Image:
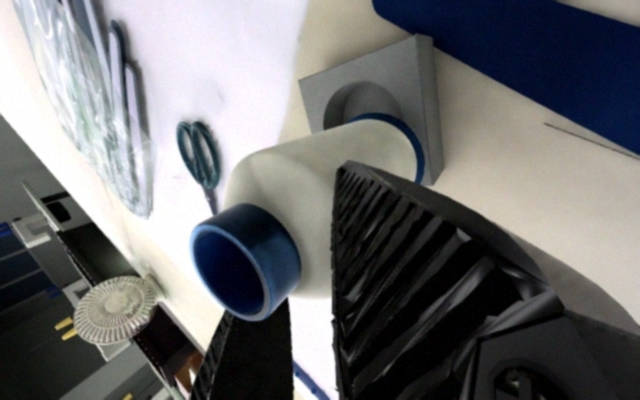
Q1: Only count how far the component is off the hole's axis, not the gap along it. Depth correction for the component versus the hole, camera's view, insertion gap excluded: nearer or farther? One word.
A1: farther

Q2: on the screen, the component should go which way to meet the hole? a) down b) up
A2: b

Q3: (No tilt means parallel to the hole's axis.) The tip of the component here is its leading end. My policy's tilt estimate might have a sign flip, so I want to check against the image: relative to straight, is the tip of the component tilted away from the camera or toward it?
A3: The tip is tilted away from the camera.
